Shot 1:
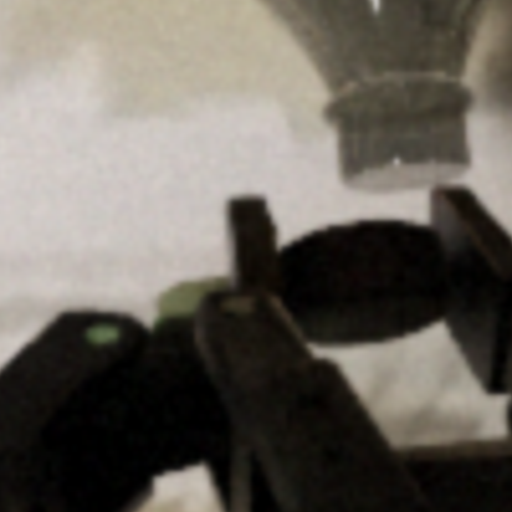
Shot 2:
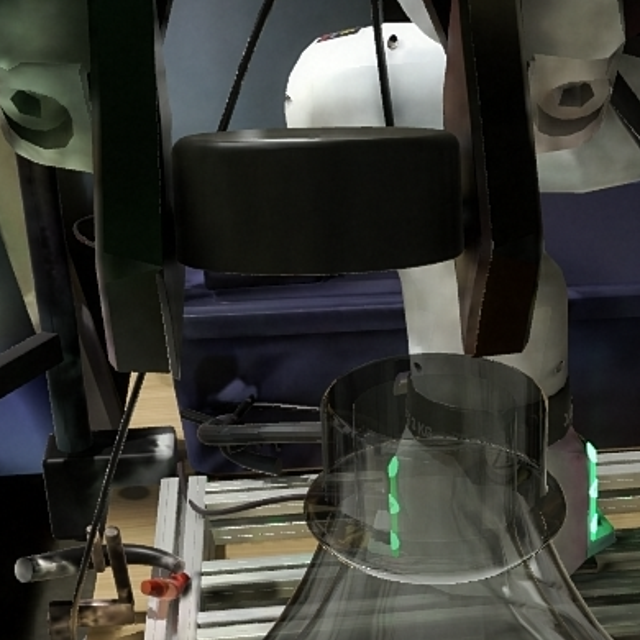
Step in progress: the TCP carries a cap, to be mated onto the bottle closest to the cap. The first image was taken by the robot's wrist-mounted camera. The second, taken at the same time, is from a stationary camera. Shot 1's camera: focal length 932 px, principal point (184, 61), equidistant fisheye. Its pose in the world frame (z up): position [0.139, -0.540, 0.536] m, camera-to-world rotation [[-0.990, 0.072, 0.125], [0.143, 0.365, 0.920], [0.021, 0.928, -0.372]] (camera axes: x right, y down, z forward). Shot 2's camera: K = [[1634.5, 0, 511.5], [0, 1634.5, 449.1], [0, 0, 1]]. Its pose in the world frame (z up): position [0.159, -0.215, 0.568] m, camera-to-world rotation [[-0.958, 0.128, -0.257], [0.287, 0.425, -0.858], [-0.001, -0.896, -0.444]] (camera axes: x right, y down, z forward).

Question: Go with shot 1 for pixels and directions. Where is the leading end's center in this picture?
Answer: (357, 254)
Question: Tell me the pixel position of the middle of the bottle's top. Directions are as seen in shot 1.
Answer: (405, 178)
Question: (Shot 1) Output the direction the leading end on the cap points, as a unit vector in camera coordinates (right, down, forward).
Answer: [-0.04, -0.83, 0.56]
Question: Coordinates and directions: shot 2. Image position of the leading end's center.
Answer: (321, 256)
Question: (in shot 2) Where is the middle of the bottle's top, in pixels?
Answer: (433, 392)
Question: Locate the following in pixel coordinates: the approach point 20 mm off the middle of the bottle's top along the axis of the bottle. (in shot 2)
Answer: (428, 215)
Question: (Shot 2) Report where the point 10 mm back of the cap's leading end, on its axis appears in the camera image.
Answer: (317, 160)
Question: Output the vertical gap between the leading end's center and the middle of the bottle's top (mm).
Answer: 14 mm
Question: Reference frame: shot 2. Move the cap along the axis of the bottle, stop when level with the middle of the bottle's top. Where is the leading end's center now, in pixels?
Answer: (328, 381)
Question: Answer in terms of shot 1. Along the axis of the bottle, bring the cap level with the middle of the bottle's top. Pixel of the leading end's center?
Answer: (351, 174)
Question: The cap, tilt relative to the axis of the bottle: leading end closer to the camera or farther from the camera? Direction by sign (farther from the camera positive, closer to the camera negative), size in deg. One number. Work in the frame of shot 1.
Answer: 12
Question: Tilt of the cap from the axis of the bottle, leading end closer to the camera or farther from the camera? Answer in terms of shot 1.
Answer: Farther
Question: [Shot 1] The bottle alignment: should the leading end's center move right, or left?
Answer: Right
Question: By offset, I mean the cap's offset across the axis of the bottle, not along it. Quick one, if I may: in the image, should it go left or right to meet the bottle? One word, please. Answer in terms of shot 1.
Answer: right
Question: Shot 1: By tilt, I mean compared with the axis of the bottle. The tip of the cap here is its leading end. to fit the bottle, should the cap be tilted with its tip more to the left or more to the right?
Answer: right
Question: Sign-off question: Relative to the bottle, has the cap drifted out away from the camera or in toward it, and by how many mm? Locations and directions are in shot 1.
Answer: In toward the camera, 7 mm
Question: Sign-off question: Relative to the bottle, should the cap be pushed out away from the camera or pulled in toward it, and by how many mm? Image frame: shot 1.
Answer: Out away from the camera, 7 mm
